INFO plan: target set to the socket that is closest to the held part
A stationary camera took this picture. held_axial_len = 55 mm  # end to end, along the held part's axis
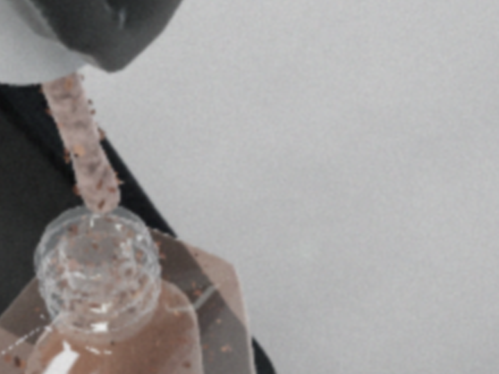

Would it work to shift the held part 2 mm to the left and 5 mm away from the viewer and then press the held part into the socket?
No. Swing the held part's rear end 8° to the right and 3° away from the viewer, pivoting on its bottom. Then make that move, and guide it straight in.

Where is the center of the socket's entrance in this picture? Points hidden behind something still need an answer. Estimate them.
(94, 240)

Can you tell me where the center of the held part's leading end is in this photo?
(107, 201)

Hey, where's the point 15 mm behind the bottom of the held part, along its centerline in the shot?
(70, 95)

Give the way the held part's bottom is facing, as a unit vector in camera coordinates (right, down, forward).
[0.17, 0.65, 0.74]

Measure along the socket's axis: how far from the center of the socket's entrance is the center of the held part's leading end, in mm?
11 mm

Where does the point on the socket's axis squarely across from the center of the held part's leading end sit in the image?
(83, 164)

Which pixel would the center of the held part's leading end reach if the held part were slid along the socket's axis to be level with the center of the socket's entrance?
(117, 277)

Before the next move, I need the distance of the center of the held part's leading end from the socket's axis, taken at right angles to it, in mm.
6
